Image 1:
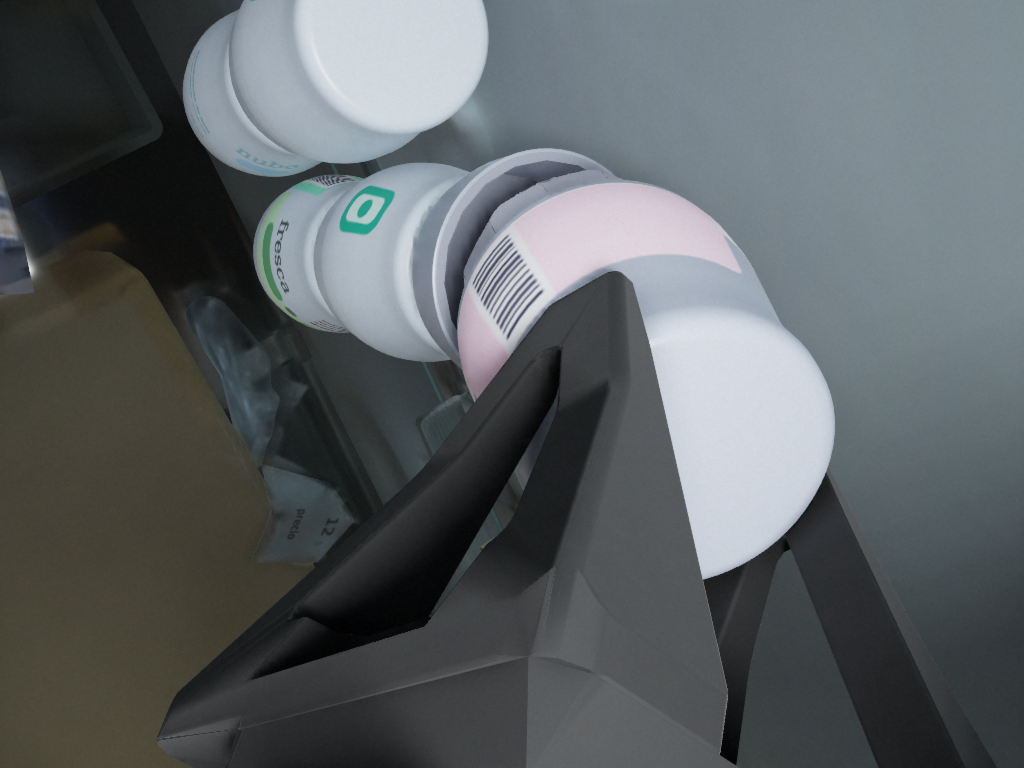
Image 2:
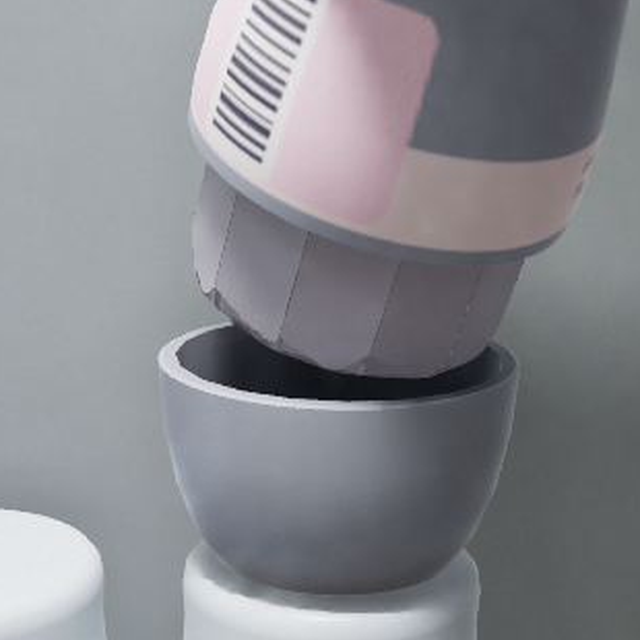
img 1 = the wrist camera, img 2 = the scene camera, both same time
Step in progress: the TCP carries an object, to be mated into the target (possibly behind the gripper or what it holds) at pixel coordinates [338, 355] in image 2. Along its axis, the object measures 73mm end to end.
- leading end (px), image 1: (575, 279)
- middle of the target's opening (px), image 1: (550, 276)
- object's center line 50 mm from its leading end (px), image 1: (645, 392)
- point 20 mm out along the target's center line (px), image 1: (597, 280)
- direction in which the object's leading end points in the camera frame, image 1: [-0.17, -0.45, 0.87]
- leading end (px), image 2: (342, 283)
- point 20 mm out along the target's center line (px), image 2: (342, 221)
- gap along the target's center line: 10.8 mm
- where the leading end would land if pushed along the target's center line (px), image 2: (340, 355)
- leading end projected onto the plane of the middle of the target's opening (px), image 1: (550, 277)

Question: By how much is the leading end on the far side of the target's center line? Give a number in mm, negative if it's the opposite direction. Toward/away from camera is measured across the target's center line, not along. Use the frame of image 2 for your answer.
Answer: +0.1

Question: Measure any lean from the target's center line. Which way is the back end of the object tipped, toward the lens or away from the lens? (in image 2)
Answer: Toward the lens

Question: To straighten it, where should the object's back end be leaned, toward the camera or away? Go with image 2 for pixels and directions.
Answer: It should be leaned away from the camera.

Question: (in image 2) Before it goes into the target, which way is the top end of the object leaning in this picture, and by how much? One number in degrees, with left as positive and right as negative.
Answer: -13°

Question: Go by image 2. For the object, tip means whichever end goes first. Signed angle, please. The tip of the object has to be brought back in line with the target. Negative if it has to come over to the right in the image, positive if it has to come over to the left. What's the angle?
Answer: -13°
